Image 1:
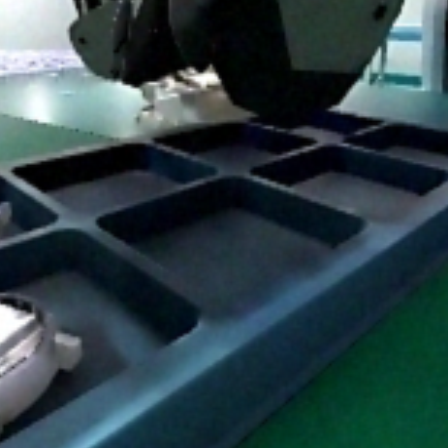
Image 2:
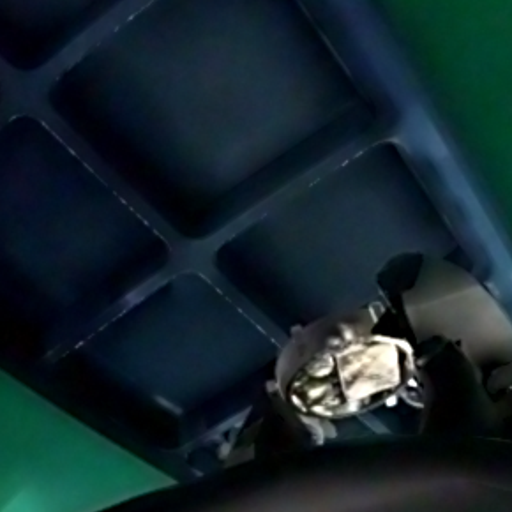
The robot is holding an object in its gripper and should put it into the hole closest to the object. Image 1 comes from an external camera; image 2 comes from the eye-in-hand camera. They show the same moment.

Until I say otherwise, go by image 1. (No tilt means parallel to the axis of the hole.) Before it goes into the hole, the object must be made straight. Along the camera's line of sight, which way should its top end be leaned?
Away from the camera
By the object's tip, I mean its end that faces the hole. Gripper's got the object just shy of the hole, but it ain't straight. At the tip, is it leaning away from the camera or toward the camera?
Away
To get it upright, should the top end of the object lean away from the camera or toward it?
away
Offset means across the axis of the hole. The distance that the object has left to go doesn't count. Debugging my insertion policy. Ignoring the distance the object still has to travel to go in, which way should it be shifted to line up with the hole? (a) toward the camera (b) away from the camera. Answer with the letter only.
a
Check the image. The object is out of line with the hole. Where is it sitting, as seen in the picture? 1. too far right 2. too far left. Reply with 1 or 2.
2
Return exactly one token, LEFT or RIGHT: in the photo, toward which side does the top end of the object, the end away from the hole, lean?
LEFT
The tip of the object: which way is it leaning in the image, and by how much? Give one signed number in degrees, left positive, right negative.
-7°
